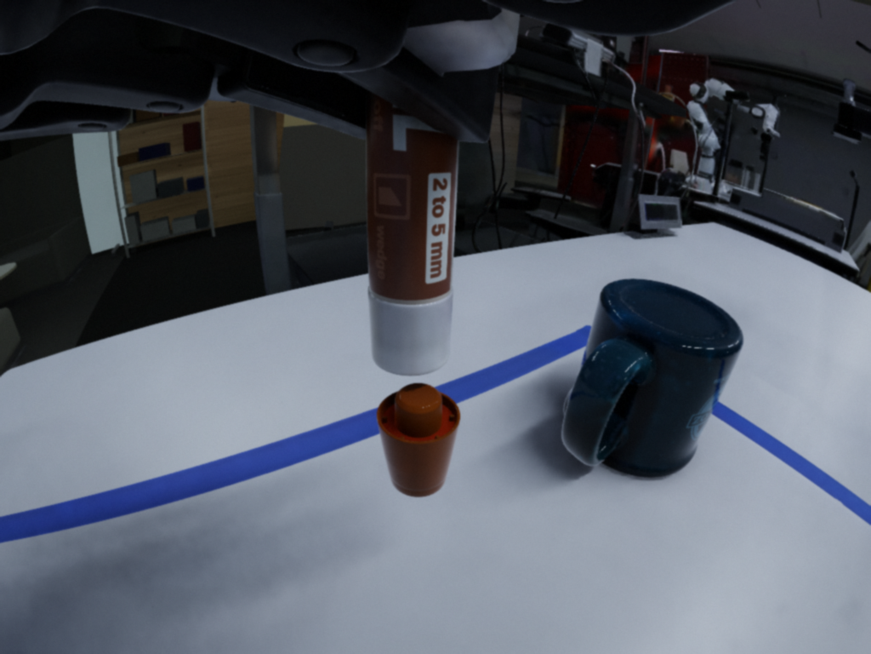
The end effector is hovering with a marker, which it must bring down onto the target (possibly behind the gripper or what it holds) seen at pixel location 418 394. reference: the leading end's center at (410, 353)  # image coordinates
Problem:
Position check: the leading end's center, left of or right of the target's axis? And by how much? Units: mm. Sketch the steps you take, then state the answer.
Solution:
Leading end at (410, 353), target at (418, 394)
Gap along the axis ≈ 4.4 mm
Pushed straight on, it lands at (410, 369)
Its miss has a component of 8.2 px left
Scale that way ≈ 4.42 px/mm
Offset = 8.2 / 4.42 = 1.9 mm
So: 1.9 mm left
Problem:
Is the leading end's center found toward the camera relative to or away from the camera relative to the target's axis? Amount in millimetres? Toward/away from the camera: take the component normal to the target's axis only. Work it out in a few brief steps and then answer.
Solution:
Leading end at (410, 353), target at (418, 394)
Gap along the axis ≈ 4.4 mm
Pushed straight on, it lands at (410, 369)
Its miss has a component of 25.0 px away from the camera
Scale that way ≈ 2.66 px/mm
Offset = 25.0 / 2.66 = 9.4 mm
So: 9.4 mm away
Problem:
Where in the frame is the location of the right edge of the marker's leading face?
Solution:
(449, 353)
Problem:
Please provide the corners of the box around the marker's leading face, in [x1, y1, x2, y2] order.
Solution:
[371, 333, 449, 376]
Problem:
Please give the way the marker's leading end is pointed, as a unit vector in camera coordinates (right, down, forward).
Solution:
[-0.03, 0.87, 0.49]
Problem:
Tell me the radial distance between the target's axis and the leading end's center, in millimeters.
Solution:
9.6
